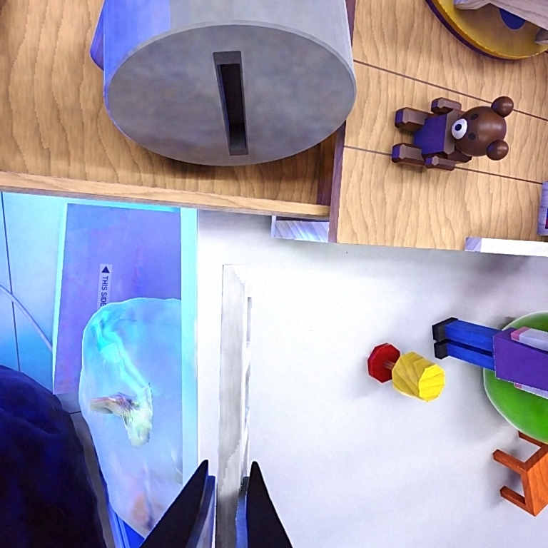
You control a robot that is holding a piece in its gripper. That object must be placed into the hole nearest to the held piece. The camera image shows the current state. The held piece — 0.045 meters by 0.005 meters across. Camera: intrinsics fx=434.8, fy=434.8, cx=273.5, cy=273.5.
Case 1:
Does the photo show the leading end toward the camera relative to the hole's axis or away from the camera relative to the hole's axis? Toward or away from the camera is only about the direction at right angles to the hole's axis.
toward
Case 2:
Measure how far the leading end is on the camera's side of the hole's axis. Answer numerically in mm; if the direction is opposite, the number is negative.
5.5
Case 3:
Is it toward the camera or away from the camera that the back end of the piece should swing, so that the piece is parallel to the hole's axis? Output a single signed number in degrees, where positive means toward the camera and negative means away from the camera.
6
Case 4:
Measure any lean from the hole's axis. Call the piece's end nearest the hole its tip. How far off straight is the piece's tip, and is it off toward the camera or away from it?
6°, toward the camera
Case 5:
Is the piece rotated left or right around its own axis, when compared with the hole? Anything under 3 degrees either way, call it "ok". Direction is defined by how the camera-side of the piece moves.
ok
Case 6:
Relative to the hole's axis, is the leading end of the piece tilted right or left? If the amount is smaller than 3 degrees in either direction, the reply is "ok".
right
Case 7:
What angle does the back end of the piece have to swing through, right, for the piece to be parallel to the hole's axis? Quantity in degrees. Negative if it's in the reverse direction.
5
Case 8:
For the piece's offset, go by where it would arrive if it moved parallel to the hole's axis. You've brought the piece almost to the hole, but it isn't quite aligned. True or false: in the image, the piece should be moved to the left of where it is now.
False
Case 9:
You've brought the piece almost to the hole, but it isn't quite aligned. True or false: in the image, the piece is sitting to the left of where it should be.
True
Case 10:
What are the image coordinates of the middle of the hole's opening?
(234, 114)
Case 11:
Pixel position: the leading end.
(240, 272)
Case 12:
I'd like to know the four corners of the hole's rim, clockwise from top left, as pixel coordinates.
(216, 64), (239, 63), (246, 148), (230, 150)
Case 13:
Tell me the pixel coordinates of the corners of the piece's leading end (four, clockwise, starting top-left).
(222, 263), (245, 264), (252, 278), (237, 278)
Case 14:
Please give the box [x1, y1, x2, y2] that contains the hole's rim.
[216, 63, 246, 150]
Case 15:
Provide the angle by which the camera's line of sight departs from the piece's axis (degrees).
85 degrees
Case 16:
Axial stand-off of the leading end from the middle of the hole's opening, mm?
50.0 mm
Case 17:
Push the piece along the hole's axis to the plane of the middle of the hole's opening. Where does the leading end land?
(228, 103)
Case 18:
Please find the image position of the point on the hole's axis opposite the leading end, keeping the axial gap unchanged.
(245, 276)
